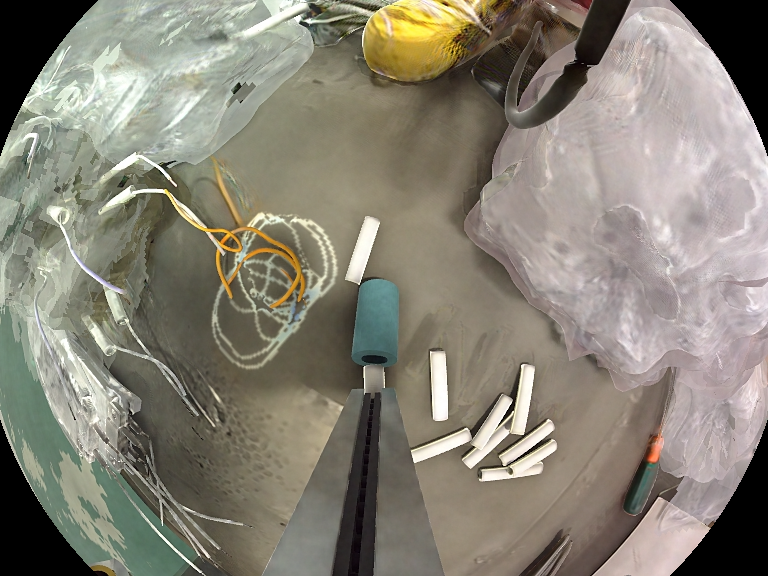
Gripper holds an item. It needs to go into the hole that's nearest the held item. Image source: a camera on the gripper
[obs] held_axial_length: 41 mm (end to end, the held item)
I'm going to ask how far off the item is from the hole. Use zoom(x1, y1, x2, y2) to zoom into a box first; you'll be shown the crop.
zoom(340, 320, 440, 420)
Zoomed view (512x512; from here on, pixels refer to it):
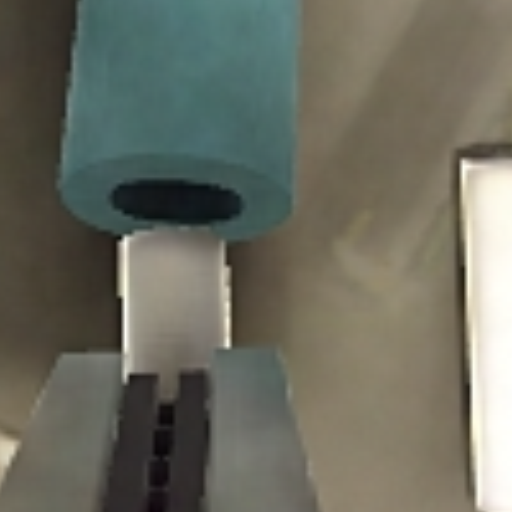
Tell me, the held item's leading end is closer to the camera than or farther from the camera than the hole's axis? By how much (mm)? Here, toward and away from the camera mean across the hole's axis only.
1.5 mm closer
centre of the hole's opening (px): (176, 202)
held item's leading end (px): (172, 237)
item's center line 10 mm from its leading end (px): (177, 366)
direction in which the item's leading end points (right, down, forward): [-0.05, -0.85, 0.52]
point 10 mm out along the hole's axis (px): (168, 324)
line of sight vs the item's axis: 75°
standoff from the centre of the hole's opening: 3.5 mm
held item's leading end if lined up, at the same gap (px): (173, 244)
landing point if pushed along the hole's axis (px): (175, 195)
